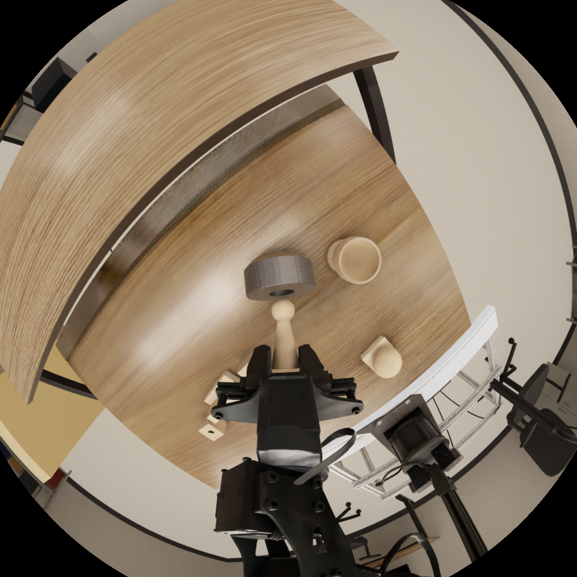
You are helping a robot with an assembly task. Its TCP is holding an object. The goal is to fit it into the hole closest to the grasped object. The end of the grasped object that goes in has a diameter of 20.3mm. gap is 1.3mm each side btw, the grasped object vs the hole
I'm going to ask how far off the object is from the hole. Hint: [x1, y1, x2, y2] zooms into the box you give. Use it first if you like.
[230, 270, 340, 380]
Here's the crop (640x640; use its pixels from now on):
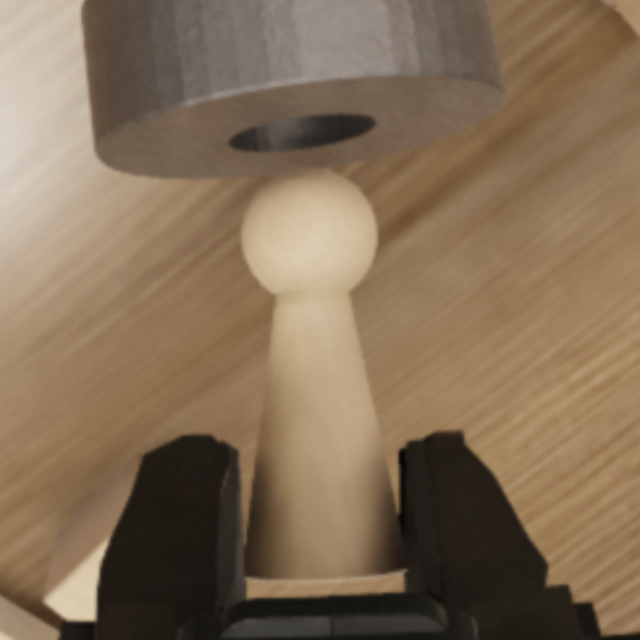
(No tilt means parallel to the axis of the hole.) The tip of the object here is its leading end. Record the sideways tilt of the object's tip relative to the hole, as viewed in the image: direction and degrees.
Right, 5°
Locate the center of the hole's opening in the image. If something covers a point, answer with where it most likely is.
(302, 133)
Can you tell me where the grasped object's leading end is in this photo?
(306, 168)
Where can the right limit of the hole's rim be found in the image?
(376, 123)
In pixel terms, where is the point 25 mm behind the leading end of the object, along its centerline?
(314, 334)
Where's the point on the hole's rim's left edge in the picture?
(228, 144)
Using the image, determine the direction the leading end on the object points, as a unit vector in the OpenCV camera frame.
[-0.05, -0.97, 0.24]
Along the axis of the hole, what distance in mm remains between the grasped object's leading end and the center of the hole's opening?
5.6 mm
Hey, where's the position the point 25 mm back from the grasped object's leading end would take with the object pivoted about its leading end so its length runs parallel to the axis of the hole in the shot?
(330, 333)
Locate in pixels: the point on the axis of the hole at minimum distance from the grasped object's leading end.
(307, 169)
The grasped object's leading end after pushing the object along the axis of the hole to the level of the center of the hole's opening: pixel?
(301, 133)
